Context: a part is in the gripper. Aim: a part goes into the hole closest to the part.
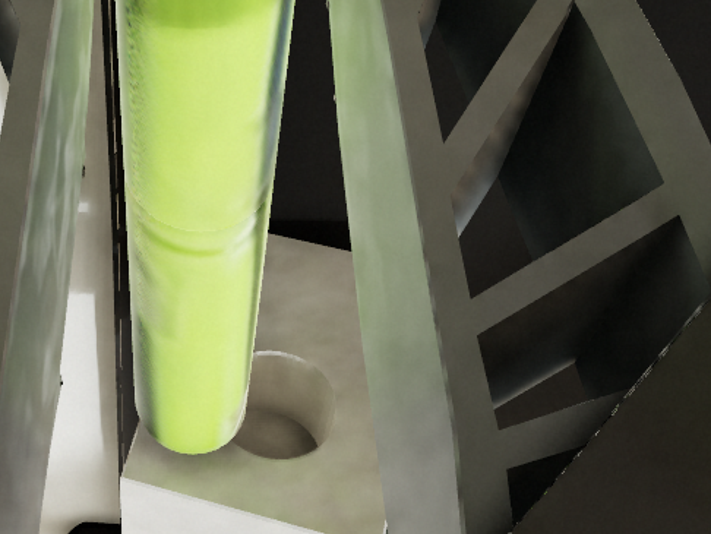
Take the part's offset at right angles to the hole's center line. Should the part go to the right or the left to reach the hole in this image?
The right
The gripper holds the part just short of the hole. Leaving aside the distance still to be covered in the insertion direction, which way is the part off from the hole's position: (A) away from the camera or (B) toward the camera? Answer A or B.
B
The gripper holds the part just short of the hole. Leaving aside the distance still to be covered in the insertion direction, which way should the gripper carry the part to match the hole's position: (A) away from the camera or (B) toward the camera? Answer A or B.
A
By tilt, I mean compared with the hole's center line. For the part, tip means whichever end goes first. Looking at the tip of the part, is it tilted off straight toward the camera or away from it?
Away
